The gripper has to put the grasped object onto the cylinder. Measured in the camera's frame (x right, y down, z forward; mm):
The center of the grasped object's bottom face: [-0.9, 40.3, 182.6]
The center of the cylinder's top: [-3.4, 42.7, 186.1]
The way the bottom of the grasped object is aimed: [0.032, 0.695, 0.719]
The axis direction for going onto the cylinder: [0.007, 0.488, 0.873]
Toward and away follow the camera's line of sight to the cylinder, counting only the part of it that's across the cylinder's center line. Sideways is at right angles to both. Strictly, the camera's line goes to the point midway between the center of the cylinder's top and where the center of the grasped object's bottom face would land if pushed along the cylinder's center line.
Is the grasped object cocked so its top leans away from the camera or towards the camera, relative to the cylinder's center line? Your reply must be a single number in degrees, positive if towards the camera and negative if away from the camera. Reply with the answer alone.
-15
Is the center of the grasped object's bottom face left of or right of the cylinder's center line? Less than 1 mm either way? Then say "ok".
Right
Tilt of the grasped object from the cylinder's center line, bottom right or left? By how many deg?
0°
